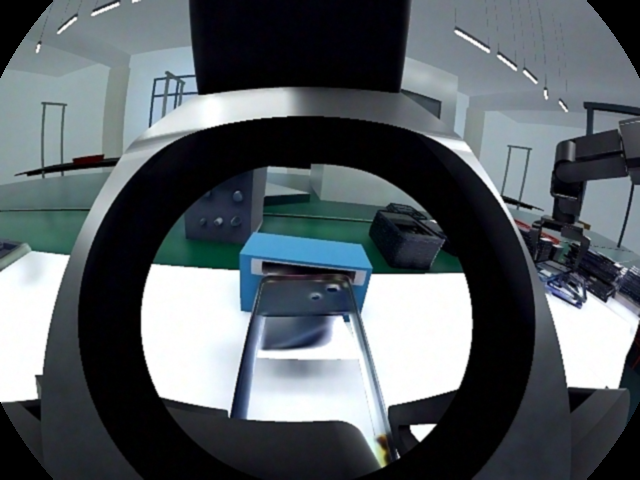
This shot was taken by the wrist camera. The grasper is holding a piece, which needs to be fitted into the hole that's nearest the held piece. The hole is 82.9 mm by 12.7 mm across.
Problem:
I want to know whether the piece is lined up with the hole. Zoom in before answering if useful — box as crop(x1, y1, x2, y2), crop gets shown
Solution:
crop(170, 220, 390, 440)
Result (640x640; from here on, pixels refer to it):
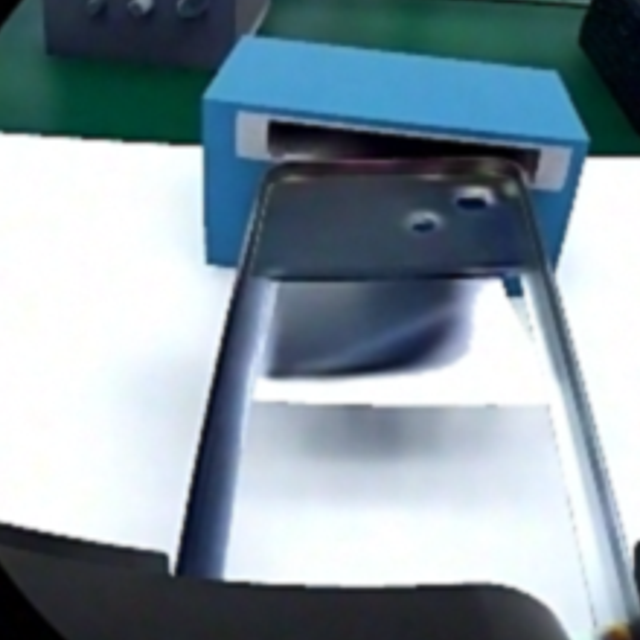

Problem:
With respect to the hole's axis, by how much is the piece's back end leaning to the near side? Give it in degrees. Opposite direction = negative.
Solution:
-4

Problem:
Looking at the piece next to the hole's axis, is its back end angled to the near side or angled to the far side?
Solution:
Far side

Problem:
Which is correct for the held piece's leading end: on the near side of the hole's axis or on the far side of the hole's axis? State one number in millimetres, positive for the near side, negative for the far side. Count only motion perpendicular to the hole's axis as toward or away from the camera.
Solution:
-3.9

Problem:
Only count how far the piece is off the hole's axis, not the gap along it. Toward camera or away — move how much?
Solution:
3.9 mm toward the camera.

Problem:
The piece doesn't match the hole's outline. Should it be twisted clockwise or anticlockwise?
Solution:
clockwise

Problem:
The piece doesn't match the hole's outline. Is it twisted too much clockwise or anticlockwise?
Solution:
anticlockwise

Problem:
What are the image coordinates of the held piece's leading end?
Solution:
(392, 168)

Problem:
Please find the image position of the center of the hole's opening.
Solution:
(403, 153)

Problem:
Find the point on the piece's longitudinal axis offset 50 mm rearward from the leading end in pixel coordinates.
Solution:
(394, 281)

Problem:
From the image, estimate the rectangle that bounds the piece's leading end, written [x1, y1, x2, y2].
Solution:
[278, 155, 506, 179]

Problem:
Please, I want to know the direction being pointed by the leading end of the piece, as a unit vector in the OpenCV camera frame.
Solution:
[-0.06, -0.42, 0.90]

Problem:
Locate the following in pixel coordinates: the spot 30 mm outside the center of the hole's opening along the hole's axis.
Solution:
(402, 207)

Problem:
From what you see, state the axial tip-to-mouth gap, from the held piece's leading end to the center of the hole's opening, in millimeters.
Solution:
2.2 mm

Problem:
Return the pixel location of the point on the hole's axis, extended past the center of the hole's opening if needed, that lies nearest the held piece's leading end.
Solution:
(403, 157)

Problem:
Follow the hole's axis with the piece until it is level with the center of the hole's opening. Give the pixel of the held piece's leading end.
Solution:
(392, 164)
